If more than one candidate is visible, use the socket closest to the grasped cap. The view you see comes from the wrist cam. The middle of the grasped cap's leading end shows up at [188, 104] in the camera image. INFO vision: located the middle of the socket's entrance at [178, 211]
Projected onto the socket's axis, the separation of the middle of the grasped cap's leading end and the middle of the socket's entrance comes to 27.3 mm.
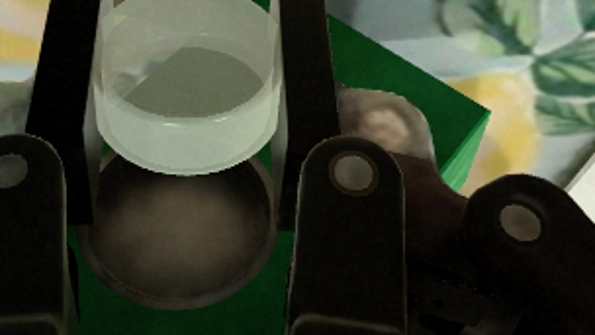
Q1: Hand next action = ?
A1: Tilt the grasped cap's rear end 7 deg closer to the camera, pivoting on its leading end. Shift the grasped cap 0.21 cm left and 0.19 cm closer to the camera. Then guide it straight in.
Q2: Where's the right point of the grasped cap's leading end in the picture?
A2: [282, 101]
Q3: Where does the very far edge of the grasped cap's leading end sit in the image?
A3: [185, 39]
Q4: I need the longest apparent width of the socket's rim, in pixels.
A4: 186
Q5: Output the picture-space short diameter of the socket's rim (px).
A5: 165
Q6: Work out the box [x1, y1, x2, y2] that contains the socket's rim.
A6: [84, 133, 270, 300]
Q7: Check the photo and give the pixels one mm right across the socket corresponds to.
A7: 6.0
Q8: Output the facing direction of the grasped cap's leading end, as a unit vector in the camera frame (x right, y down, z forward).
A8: [-0.02, 0.77, 0.64]
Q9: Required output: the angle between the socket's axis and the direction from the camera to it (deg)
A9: 30
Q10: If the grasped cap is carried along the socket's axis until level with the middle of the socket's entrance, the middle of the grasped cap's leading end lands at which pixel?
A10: [190, 200]
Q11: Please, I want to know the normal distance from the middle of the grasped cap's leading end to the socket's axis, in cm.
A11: 0.28
